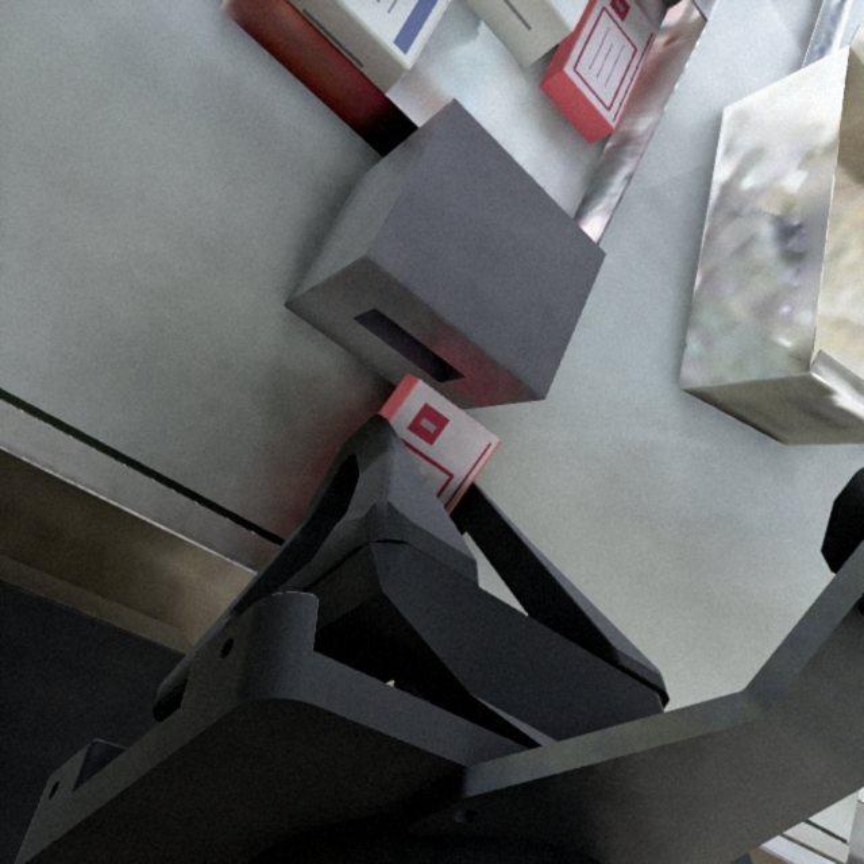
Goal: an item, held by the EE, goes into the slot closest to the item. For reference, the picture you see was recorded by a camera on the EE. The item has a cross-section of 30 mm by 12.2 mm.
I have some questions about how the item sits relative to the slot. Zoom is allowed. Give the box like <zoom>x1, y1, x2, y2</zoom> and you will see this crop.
<zoom>340, 180, 680, 520</zoom>
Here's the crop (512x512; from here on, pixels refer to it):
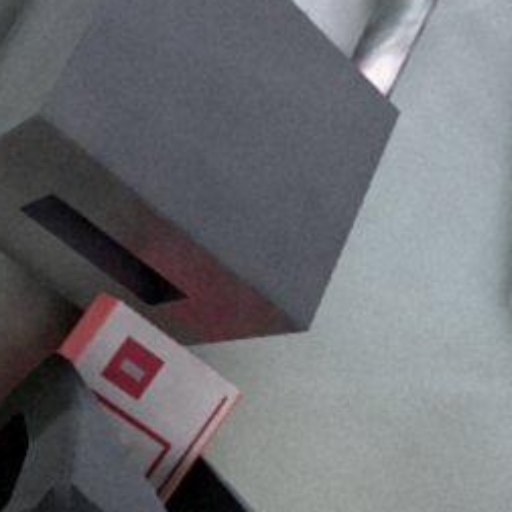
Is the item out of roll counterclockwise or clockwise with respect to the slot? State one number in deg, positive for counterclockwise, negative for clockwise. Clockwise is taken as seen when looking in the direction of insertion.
7
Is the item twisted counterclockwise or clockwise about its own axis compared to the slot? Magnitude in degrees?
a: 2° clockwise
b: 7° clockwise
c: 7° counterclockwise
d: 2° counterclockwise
c
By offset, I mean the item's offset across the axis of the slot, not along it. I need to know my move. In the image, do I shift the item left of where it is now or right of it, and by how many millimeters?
Left of it, 17.8 mm
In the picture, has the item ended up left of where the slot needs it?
No
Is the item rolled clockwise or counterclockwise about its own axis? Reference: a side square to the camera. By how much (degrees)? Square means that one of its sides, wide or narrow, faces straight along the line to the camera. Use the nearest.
Clockwise, 20°
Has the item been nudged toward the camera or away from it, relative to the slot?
Away from it
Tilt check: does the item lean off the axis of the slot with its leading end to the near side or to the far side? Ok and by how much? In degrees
Near side, 18°
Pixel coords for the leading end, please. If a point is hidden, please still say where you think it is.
(172, 341)
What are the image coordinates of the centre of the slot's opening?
(104, 253)
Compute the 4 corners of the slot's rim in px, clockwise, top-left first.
(17, 208), (53, 192), (190, 297), (149, 305)
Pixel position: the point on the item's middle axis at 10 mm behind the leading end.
(140, 386)
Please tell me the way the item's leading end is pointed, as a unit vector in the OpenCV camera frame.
[0.58, -0.81, 0.00]
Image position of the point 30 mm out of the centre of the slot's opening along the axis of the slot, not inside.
(28, 402)
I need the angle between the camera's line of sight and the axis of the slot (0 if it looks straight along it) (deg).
67°
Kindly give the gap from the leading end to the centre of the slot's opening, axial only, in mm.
5.2 mm
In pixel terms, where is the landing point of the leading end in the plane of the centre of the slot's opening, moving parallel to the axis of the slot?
(183, 317)
